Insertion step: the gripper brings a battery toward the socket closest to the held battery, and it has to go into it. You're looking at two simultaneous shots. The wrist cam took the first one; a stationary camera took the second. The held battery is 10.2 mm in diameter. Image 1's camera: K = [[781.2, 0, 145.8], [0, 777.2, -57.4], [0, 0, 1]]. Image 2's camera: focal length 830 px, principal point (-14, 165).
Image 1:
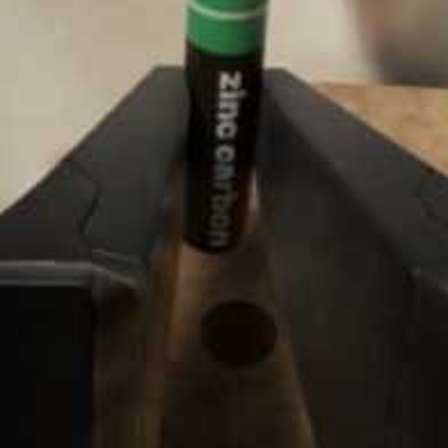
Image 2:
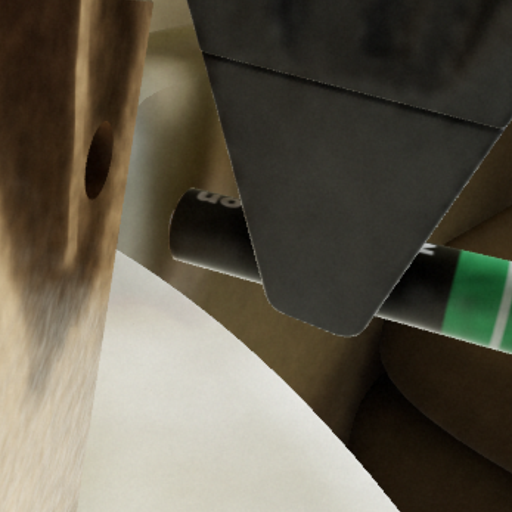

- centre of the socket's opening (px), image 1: (237, 332)
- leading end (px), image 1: (211, 235)
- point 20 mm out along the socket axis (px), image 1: (230, 224)
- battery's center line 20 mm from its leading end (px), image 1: (219, 125)
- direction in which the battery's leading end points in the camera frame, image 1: [-0.02, 0.91, 0.42]
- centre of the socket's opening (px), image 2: (99, 160)
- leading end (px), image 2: (173, 220)
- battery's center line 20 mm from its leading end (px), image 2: (322, 258)
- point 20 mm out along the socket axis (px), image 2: (246, 189)
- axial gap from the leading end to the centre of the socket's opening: 10.6 mm
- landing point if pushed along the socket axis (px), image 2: (102, 205)
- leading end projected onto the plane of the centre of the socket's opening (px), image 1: (215, 288)
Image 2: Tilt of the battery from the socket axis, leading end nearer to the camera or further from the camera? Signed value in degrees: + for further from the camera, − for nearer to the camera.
6.3
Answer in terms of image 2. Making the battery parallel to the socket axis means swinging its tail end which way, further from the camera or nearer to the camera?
further
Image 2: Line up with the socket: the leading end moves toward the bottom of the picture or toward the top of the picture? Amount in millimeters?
6.1 mm up
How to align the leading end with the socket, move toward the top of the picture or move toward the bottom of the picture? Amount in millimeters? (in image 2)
6.1 mm up
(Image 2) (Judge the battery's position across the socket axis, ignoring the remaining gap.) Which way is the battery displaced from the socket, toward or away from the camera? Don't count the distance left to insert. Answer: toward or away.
away
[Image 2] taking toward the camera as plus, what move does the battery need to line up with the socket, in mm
+5.8 mm
